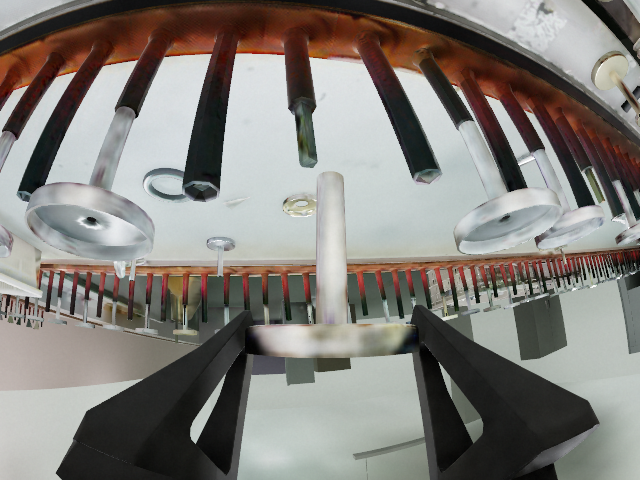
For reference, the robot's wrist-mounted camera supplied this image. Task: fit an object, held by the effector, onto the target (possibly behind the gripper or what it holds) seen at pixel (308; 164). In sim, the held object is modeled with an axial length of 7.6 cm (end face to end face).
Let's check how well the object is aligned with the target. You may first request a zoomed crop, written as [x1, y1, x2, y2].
[280, 150, 380, 250]
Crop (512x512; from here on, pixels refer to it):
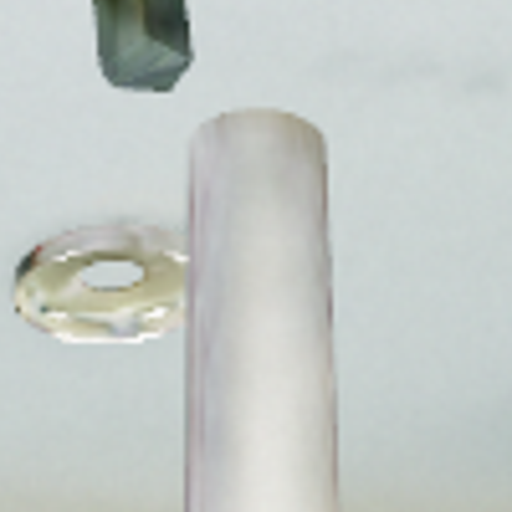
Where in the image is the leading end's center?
(256, 147)
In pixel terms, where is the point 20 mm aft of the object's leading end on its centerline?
(260, 349)
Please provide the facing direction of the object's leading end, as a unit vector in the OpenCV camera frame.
[0.00, -0.93, 0.35]
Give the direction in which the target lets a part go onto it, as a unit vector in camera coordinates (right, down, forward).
[-0.08, -0.93, 0.37]
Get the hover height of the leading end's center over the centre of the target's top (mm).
10.7
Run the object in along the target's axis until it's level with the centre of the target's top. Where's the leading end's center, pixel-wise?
(245, 52)
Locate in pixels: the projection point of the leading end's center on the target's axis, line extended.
(153, 166)
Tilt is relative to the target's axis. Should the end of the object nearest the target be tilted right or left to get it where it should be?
left
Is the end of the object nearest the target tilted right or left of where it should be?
right
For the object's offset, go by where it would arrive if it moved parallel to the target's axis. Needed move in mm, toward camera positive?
-1.6 mm
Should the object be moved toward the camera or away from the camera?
away from the camera
